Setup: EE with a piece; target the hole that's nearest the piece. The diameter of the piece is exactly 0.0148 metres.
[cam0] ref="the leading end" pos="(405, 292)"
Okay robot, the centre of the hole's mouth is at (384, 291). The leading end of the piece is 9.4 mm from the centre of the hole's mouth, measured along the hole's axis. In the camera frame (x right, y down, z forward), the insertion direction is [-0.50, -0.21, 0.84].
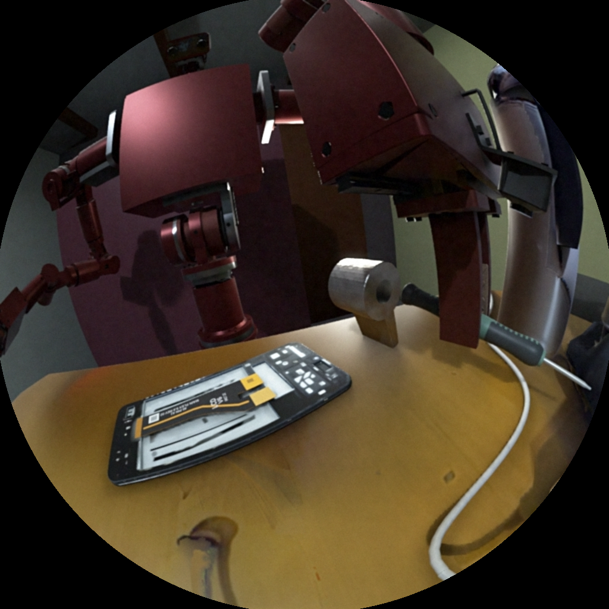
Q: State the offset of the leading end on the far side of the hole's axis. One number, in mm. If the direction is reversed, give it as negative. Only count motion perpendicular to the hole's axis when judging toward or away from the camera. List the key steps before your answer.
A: Leading end at (405, 292), hole at (384, 291)
Gap along the axis ≈ 9.4 mm
Pushed straight in, it lands at (394, 290)
Its miss has a component of 9.4 px to the far side
Scale that way ≈ 0.86 px/mm
Offset = 9.4 / 0.86 = 10.9 mm
Final answer: 10.9
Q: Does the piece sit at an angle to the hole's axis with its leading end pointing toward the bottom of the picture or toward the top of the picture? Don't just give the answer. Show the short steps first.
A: Leading end at (405, 292)
50 mm back along its center line: (472, 322)
If it were straight, that would be at (476, 309)
The difference has a component of 13.6 px toward the bottom of the picture
At about 1.85 px/mm, that's 13.6 / 1.85 = 7.4 mm
Its rear end leans asin(7.4 / 50) = 9° that way, so its leading end points toward the top of the picture
Final answer: Up
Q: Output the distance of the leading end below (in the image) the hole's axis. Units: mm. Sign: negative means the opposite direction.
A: -2.6
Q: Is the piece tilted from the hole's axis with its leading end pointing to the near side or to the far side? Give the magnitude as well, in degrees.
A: Near side, 3 degrees
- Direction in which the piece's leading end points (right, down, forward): [-0.51, -0.36, 0.78]
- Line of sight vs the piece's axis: 61 degrees
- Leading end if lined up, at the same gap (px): (395, 294)
